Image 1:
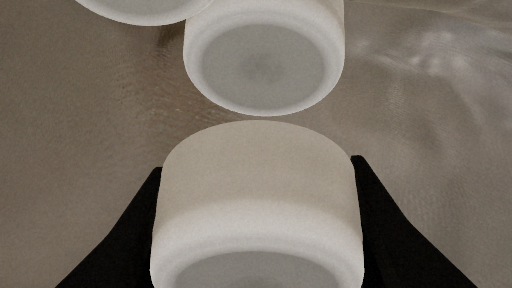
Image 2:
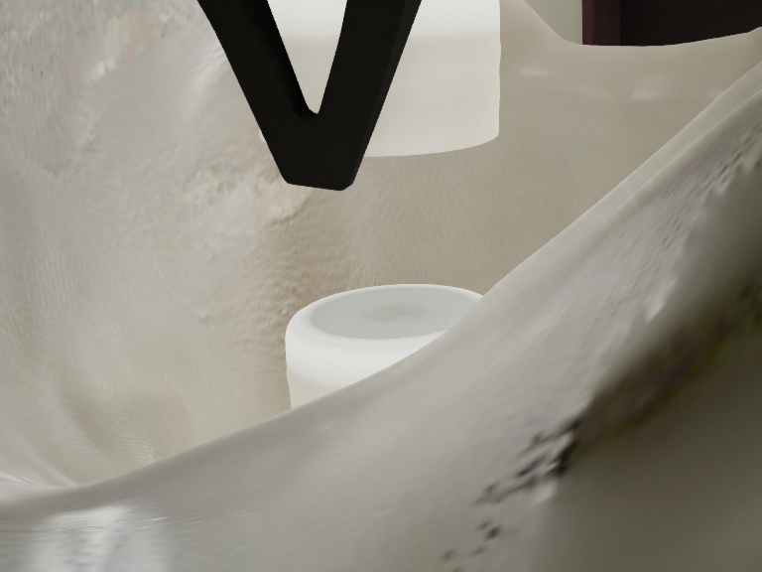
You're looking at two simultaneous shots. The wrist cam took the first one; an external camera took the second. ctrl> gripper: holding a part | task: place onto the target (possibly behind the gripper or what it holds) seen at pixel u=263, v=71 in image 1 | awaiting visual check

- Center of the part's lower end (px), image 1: x=258, y=184
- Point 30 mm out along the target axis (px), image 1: x=260, y=148
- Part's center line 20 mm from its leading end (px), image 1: x=257, y=248
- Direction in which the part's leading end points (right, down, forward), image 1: [0.01, -0.77, 0.64]
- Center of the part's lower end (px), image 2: x=379, y=131
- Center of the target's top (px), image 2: x=392, y=310
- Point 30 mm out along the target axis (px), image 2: x=383, y=185
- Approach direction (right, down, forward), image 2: [0.08, 0.96, 0.28]
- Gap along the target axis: 42.3 mm
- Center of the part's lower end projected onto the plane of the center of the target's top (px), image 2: x=392, y=310
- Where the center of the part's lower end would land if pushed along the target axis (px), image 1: x=263, y=71
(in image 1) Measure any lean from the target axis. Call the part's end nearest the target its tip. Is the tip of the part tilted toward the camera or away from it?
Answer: away
